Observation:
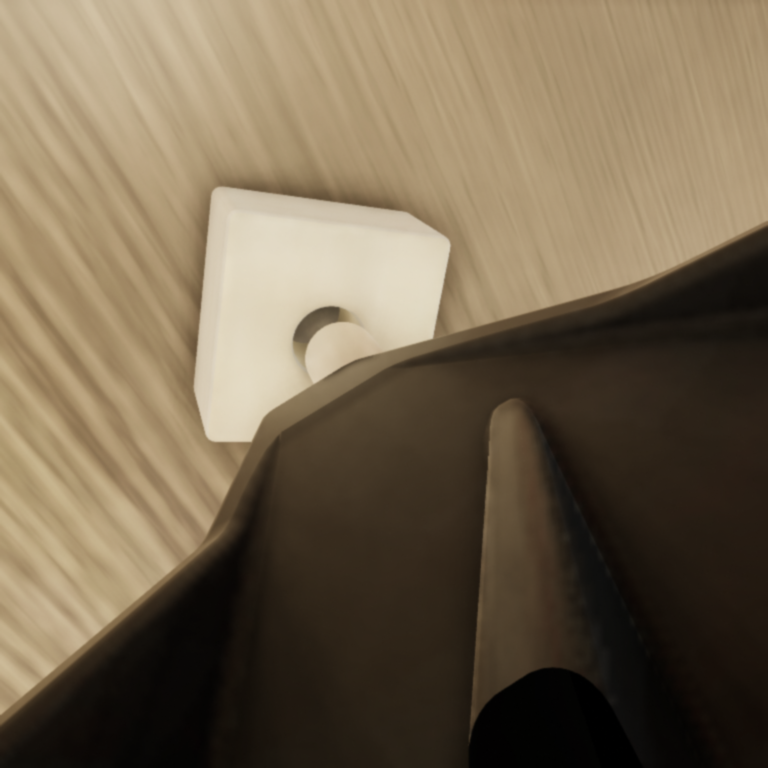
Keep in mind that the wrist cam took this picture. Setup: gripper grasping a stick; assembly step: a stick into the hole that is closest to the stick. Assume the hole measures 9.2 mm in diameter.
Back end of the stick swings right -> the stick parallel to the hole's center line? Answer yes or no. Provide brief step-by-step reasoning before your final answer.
Leading end at (340, 356)
10 mm back along its center line: (358, 381)
If it were straight, that would be at (362, 387)
The difference has a component of 4.7 px left
At about 8.56 px/mm, that's 4.7 / 8.56 = 0.5 mm
Its back end leans asin(0.5 / 10) = 3° that way, so its leading end points right
Final answer: yes
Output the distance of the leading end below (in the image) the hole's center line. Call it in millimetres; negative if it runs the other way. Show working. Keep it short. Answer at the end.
Leading end at (340, 356), hole at (329, 343)
Gap along the axis ≈ 4.5 mm
Pushed straight in, it lands at (331, 344)
Its miss has a component of 1.1 px down in the image
Scale that way ≈ 7.3 px/mm
Offset = 1.1 / 7.3 = 0.2 mm
Final answer: 0.2
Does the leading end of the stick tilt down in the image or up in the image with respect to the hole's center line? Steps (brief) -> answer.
Leading end at (340, 356)
10 mm back along its center line: (358, 381)
If it were straight, that would be at (362, 387)
The difference has a component of 6.1 px up in the image
At about 8.1 px/mm, that's 6.1 / 8.1 = 0.8 mm
Its back end leans asin(0.8 / 10) = 5° that way, so its leading end points down in the image
Final answer: down
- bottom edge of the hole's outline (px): (330, 377)
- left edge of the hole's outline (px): (293, 347)
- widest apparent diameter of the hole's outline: 74 px
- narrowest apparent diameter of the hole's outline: 67 px
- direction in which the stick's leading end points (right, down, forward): [-0.24, -0.32, 0.92]
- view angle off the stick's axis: 20 deg
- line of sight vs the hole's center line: 24 deg
